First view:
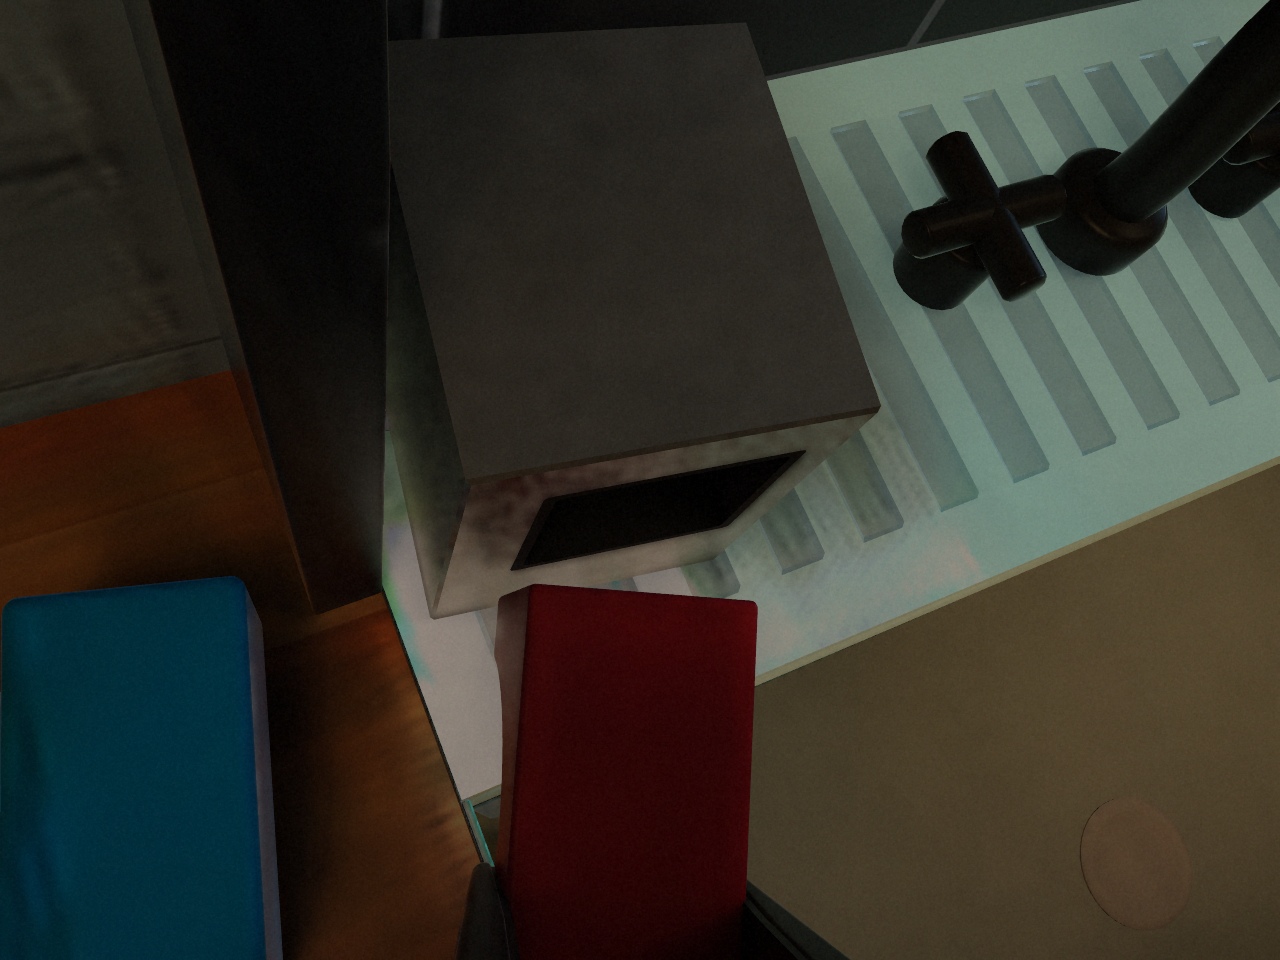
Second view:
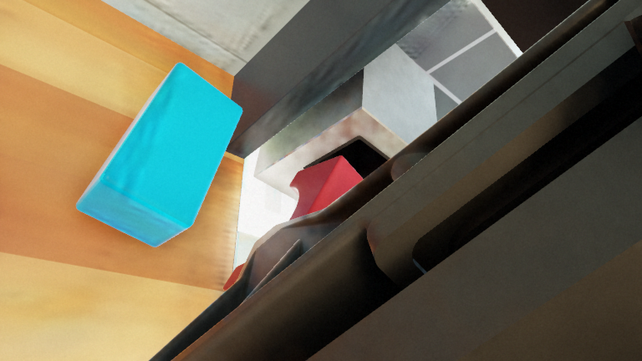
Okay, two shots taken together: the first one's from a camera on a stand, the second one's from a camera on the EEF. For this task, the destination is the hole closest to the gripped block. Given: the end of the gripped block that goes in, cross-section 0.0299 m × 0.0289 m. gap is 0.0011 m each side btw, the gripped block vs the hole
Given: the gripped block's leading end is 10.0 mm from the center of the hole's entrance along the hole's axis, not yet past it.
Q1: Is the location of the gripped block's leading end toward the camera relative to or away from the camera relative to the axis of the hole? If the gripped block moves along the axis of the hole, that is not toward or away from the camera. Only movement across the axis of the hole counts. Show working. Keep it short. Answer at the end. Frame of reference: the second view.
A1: The second view: leading end at [341, 186], hole at [357, 171]
The first view: leading end at [620, 597], hole at [648, 514]
Let g be the gap along the axis, d the offset away from the second view's camera, and s the offset to the right in the second view
s ≈ -6.7 mm
In the second view it looks 6.8 mm out along the axis: 0.81 g + 0.59 d + 0.01 s = 6.8
In the first view it looks 10.0 mm out along the axis: 0.97 g + 0.21 d - 0.11 s = 10.0
Solving: g = 10.0 mm, d = -2.1 mm
Answer: Toward

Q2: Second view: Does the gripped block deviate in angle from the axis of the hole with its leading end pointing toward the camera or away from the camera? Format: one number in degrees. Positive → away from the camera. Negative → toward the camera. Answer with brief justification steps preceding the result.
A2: Leading end at [341, 186]
10 mm back along its center line: [331, 204]
If it were straight, that would be at [339, 206]
The difference has a component of 0.9 px toward the camera
At about 1.25 px/mm, that's 0.9 / 1.25 = 0.7 mm
Its rear end leans asin(0.7 / 10) = 4° that way, so its leading end points away from the camera
Answer: 4

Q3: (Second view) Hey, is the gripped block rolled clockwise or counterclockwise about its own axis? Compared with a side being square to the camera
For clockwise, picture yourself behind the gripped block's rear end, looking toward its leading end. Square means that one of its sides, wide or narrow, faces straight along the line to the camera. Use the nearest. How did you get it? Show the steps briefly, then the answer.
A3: Across its leading end, its midline runs from [318, 162] to [362, 209]
Square to the camera, that would run from [310, 170] to [372, 203]
So it's rolled about 30° clockwise
Answer: Clockwise

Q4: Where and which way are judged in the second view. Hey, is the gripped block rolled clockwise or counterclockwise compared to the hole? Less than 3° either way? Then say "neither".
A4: neither
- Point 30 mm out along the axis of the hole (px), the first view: [708, 727]
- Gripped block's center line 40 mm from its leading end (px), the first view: [601, 902]
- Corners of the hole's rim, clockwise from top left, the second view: [307, 168], [359, 138], [408, 175], [356, 198]
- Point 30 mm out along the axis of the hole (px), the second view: [354, 231]
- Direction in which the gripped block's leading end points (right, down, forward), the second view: [0.41, -0.71, 0.57]
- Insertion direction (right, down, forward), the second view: [0.10, -0.82, 0.57]
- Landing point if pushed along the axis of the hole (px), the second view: [342, 168]
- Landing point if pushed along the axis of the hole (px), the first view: [602, 529]

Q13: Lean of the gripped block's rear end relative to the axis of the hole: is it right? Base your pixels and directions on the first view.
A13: No

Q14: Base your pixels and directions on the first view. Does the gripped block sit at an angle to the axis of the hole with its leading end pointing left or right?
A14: Right
